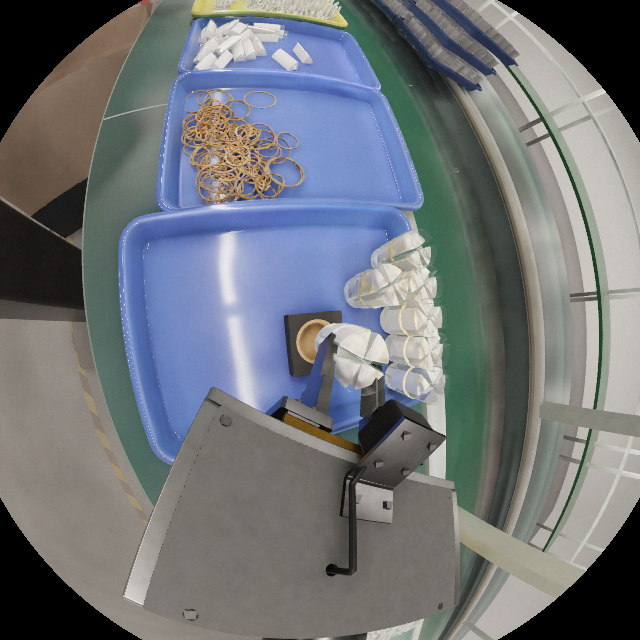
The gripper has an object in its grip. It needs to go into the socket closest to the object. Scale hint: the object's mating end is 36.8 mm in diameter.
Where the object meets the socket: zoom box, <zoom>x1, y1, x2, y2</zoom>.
<zoom>260, 260, 420, 420</zoom>
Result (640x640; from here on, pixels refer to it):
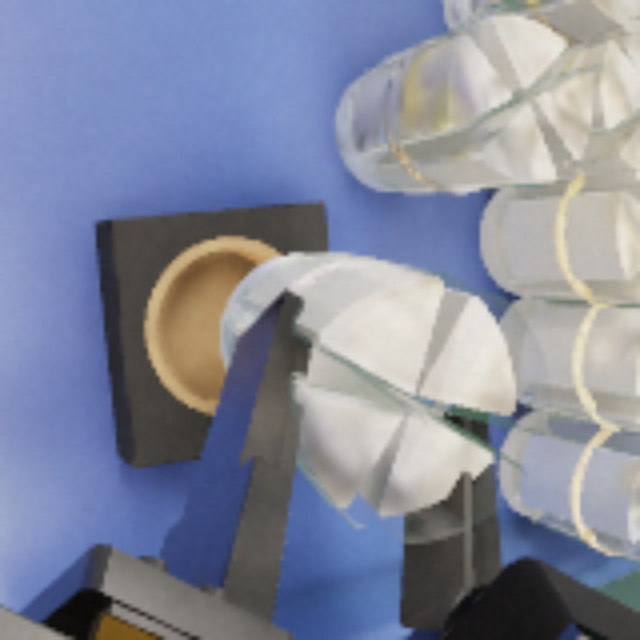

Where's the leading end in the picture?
(297, 333)

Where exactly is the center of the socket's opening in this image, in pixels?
(232, 327)

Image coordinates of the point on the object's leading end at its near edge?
(220, 319)

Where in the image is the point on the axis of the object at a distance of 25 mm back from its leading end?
(331, 353)

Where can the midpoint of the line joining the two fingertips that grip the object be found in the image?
(365, 380)

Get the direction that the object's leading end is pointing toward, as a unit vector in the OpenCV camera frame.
[-0.23, -0.08, 0.97]

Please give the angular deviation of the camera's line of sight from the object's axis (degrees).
19.2

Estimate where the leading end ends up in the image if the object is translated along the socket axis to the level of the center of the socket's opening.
(245, 325)

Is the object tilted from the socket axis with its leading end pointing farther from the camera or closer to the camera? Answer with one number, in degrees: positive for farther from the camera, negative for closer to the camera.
5.8

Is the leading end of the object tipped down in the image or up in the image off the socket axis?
up

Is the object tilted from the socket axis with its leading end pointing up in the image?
yes

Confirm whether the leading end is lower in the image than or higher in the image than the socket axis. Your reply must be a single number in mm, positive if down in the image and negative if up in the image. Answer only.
-1.1
